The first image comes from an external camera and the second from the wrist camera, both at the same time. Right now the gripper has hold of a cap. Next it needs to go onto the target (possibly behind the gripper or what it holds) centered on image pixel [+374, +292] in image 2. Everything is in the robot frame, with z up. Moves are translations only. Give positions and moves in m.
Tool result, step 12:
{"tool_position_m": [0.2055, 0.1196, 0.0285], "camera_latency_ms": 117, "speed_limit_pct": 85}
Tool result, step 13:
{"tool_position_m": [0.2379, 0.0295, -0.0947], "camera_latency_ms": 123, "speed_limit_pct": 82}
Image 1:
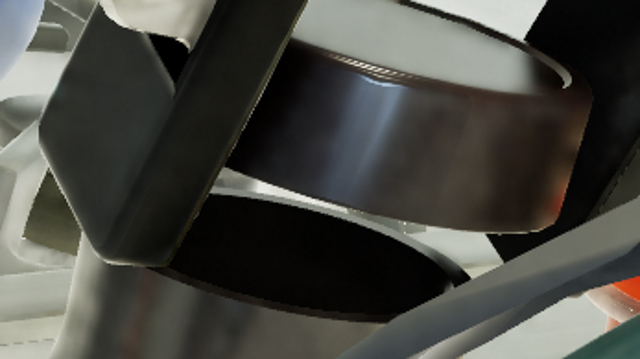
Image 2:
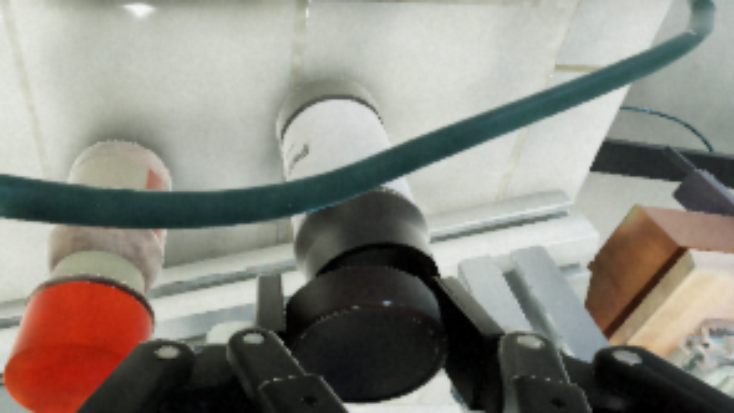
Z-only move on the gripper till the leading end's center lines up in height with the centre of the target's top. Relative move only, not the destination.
[0.0000, 0.0000, -0.0094]
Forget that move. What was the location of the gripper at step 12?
[0.2055, 0.1196, 0.0285]
